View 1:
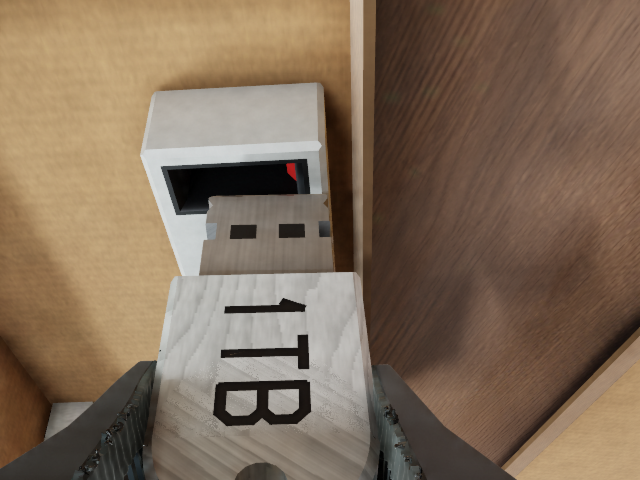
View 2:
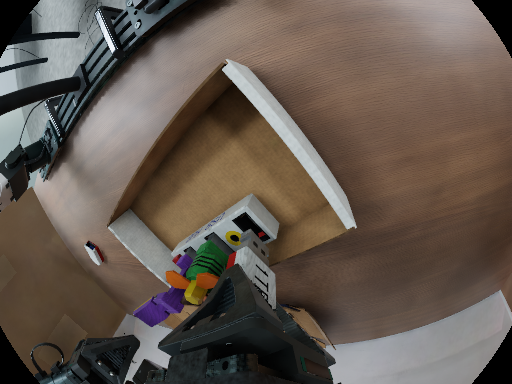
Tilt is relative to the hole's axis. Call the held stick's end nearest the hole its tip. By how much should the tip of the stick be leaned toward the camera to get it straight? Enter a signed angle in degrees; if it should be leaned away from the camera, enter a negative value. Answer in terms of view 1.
11°
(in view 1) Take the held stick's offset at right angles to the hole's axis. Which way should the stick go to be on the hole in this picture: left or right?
left
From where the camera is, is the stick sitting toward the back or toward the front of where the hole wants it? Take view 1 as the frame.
front
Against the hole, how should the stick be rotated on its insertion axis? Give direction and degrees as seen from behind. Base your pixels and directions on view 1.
Anticlockwise 4°
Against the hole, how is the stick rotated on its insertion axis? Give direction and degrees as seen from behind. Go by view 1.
Clockwise 4°
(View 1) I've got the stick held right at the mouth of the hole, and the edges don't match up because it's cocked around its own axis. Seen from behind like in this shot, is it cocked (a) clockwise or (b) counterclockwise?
a
